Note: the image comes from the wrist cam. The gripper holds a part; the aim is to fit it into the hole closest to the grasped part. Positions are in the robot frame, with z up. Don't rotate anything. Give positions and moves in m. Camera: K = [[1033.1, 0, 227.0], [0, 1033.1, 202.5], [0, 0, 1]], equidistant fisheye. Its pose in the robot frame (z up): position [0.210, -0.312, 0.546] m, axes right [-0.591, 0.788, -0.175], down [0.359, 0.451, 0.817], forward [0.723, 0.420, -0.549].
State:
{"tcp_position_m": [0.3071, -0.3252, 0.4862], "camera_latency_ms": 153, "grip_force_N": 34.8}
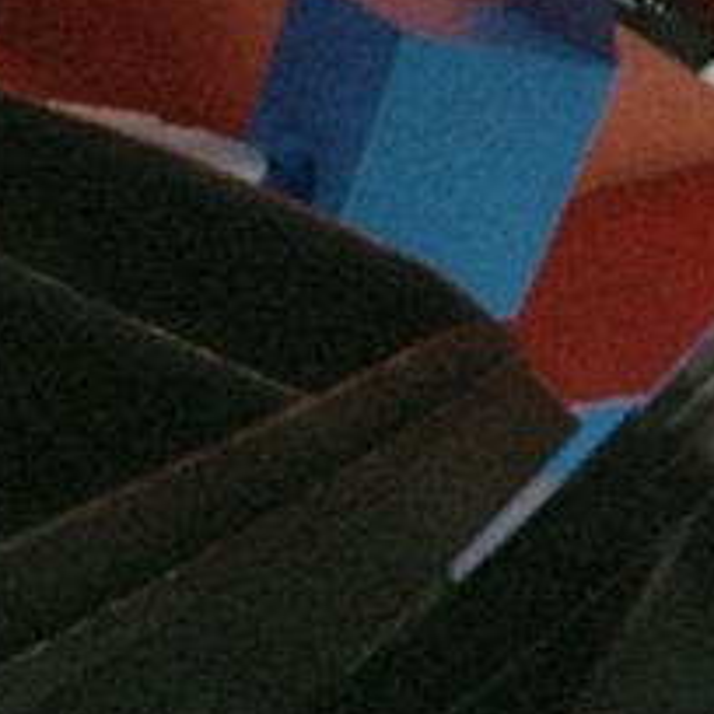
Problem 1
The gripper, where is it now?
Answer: [0.3071, -0.3252, 0.4862]
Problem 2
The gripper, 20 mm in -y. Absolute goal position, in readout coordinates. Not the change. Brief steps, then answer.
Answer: Now at [0.3071, -0.3252, 0.4862]
Move by [0.0000, -0.0200, 0.0000]
x: 0.3071 + 0.0000 = 0.3071
y: -0.3252 - 0.0200 = -0.3452
z: 0.4862 + 0.0000 = 0.4862
So: [0.3071, -0.3452, 0.4862]
